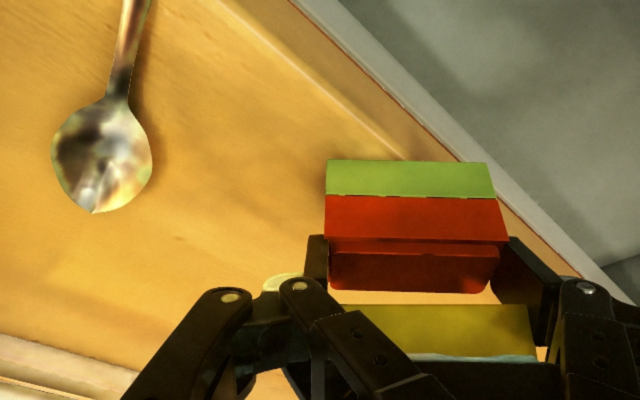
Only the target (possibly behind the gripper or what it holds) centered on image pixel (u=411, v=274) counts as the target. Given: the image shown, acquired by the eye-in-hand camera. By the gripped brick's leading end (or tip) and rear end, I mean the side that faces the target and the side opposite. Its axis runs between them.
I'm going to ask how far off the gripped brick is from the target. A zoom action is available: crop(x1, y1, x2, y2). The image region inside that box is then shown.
crop(220, 40, 580, 400)
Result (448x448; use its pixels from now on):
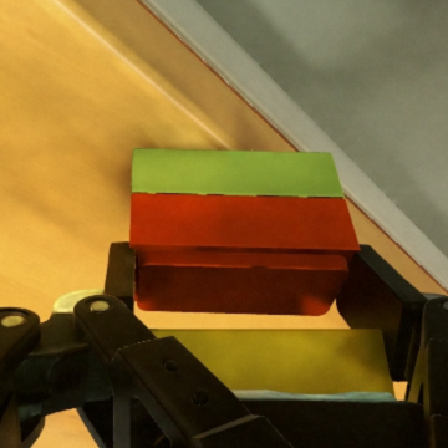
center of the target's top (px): (237, 292)
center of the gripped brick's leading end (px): (242, 338)
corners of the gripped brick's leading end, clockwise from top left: (127, 328), (384, 328), (338, 346), (126, 346)
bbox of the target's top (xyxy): [136, 263, 354, 317]
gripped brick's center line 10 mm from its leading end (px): (246, 376)
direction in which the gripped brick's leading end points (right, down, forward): [0.00, -0.92, 0.39]
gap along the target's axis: 14.7 mm
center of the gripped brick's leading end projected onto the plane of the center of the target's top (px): (237, 291)

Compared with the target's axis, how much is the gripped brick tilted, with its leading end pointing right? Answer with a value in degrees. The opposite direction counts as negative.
2

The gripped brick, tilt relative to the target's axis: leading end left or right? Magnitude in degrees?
2 degrees right

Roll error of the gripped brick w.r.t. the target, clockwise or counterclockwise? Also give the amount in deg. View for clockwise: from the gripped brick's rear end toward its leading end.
0 degrees

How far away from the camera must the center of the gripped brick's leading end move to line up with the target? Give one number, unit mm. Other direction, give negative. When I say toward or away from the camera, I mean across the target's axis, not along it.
0.2

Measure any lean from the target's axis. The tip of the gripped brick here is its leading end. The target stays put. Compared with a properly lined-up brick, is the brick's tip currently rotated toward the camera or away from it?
The tip is rotated 18° toward the camera.

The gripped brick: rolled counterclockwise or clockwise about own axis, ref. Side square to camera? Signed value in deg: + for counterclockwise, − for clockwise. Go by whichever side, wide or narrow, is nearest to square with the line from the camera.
-12
